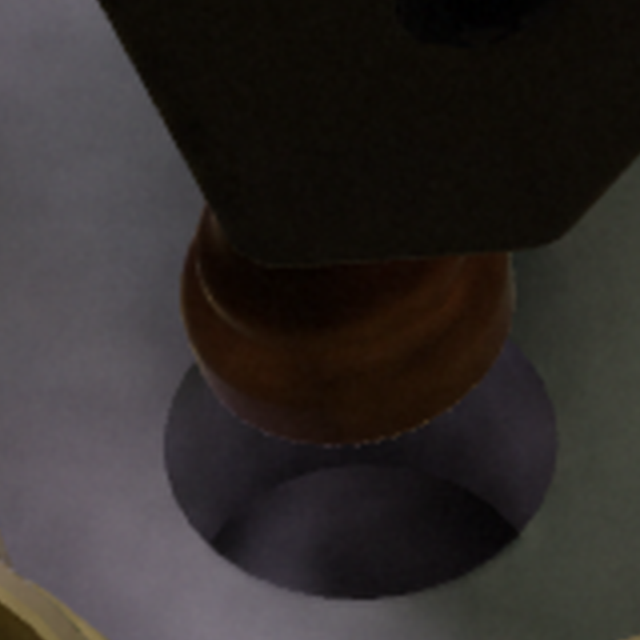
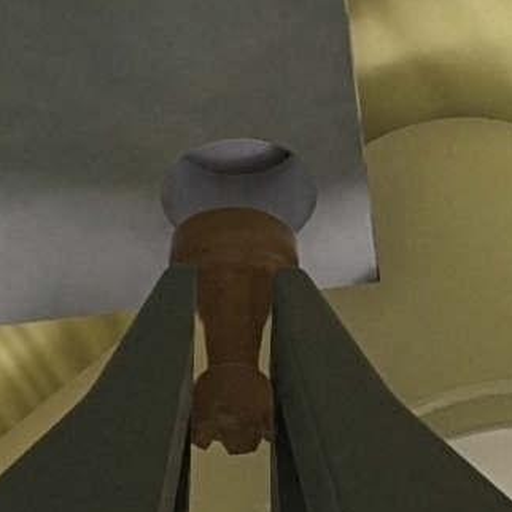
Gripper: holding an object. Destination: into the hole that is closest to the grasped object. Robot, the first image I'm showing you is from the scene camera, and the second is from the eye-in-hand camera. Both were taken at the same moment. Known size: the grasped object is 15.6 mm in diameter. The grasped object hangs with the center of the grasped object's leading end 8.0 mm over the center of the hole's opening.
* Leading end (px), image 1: (355, 318)
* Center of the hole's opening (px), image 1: (360, 438)
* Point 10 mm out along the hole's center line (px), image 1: (355, 302)
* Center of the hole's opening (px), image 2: (239, 197)
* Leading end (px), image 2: (233, 243)
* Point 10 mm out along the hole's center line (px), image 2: (240, 256)
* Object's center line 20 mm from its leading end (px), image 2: (232, 395)
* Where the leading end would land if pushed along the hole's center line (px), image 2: (233, 197)
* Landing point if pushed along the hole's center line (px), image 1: (359, 425)

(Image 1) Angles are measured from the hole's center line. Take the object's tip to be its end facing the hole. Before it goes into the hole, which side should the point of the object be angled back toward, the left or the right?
It should be angled back toward the left.

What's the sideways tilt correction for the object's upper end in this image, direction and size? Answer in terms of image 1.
Right, 9°

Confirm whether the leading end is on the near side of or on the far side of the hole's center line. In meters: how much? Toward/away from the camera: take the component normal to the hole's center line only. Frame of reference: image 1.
Far side, 0.0008 m

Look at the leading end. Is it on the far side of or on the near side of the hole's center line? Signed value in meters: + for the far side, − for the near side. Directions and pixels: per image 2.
-0.0001

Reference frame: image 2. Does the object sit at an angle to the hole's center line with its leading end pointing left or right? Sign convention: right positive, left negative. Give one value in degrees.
1

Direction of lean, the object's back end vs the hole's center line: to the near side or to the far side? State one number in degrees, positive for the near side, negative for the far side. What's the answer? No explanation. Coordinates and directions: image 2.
-9

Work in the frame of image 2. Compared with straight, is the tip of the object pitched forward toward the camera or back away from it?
The tip is pitched forward toward the camera.
